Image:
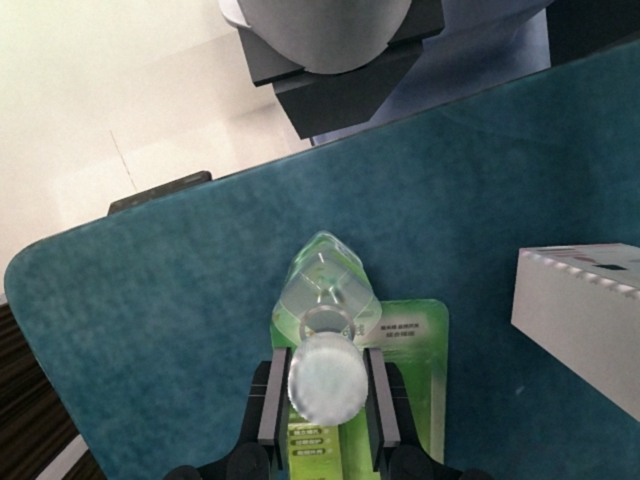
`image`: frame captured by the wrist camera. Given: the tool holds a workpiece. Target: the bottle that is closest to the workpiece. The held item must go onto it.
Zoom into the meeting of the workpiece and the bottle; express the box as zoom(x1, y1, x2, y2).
zoom(240, 250, 410, 420)
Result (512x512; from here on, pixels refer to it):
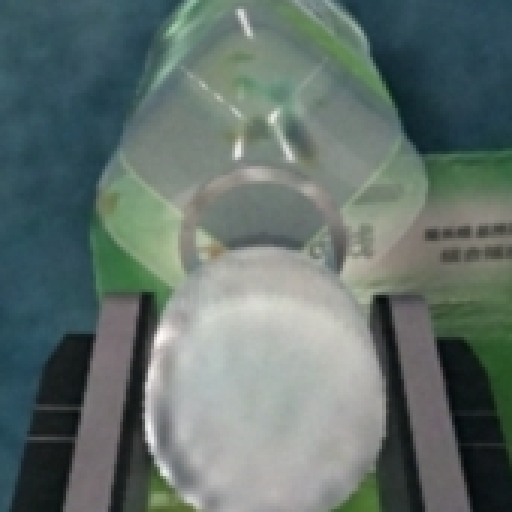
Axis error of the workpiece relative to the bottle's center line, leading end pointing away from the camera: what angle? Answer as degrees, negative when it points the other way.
9
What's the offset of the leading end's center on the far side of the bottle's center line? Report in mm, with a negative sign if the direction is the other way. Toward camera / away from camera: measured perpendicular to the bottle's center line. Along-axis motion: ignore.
-3
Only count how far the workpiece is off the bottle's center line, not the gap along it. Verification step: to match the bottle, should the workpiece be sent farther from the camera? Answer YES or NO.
YES
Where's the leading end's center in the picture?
(262, 351)
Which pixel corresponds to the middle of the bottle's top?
(262, 245)
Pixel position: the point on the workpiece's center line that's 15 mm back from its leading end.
(264, 406)
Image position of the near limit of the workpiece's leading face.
(260, 245)
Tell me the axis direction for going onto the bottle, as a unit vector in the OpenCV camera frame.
[0.01, -0.20, 0.98]
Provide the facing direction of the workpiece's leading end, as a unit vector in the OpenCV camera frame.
[0.01, -0.05, 1.00]
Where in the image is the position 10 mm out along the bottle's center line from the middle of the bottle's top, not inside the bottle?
(263, 274)
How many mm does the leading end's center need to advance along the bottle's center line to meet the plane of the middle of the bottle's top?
37 mm
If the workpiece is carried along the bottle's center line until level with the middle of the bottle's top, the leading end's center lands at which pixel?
(260, 230)
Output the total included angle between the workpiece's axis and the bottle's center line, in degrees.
9°
